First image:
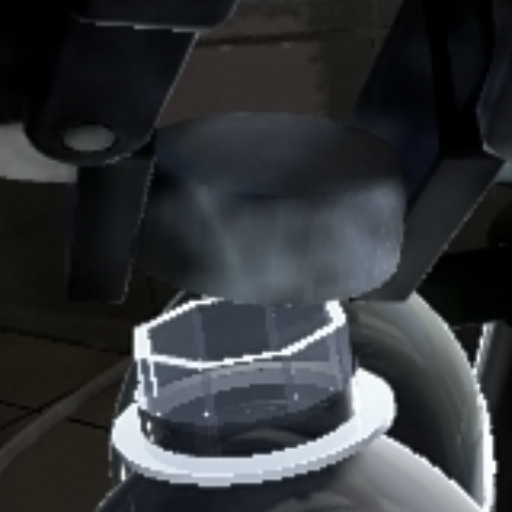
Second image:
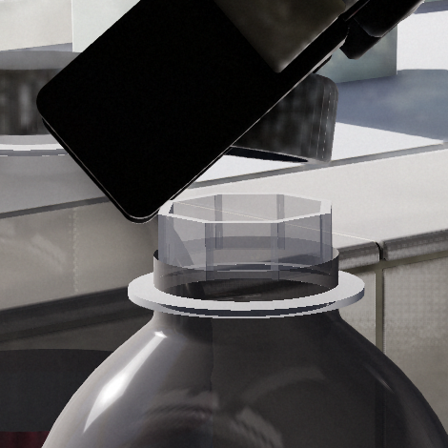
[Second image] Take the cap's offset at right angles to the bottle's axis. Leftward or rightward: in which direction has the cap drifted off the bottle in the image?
Leftward
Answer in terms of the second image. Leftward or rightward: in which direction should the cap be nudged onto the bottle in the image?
Rightward
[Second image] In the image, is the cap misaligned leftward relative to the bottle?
Yes
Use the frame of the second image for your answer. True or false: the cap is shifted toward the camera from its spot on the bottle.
False
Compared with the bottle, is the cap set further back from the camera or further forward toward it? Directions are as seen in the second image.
Further back
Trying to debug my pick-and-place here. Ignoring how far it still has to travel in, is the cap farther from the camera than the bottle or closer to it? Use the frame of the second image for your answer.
Farther
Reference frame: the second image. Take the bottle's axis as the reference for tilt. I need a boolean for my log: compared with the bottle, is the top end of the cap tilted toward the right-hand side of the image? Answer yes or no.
yes
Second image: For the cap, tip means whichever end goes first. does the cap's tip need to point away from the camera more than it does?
yes
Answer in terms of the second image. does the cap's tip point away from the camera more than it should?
no
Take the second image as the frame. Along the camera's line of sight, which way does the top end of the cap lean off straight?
Away from the camera
